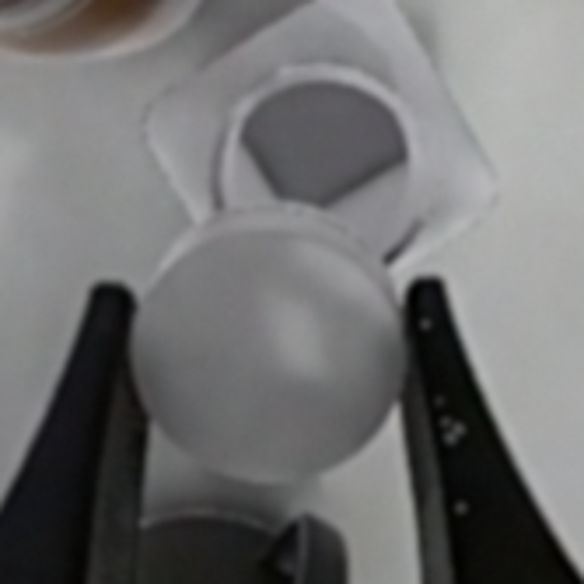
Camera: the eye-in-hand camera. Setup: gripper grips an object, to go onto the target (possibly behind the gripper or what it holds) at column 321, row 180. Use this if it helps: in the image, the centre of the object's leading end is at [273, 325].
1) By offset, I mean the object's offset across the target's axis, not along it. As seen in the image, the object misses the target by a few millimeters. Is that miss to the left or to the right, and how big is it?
To the left, 8.1 mm
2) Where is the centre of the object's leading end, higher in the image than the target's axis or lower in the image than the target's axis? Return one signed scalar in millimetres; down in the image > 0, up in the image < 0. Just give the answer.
23.0
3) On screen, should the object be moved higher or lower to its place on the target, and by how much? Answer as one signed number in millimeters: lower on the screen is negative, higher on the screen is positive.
+23.0 mm
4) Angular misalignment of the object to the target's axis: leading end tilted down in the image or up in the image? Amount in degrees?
1° up
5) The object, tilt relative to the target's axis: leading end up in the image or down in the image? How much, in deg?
1° up
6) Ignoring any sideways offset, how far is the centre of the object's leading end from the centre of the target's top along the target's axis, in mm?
Hard to tell from nearly end-on: roughly 0 to 13 mm. A side view would settle it.
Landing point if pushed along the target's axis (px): [274, 316]
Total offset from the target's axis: 24.4 mm
